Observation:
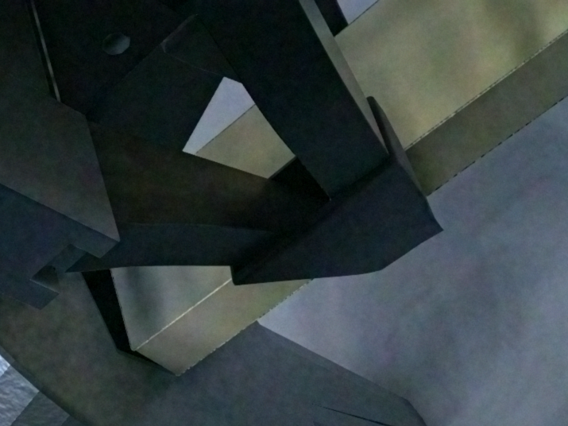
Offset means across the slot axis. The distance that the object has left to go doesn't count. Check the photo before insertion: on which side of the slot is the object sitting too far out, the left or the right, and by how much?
The right, 2.2 mm
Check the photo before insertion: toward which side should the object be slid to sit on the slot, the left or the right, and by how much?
The left, 2.2 mm
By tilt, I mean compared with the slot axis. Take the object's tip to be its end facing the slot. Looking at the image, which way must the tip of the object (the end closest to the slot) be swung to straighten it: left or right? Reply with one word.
right
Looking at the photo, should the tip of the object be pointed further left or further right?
It should be pointed further right.
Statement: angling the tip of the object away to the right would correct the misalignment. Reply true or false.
true
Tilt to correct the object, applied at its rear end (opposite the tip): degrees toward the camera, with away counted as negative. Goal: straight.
-2°
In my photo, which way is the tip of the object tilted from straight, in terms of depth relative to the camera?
Away from the camera
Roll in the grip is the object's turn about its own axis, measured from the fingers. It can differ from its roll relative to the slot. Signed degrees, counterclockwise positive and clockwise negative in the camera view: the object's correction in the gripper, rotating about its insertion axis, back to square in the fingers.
2°
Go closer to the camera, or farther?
Farther.
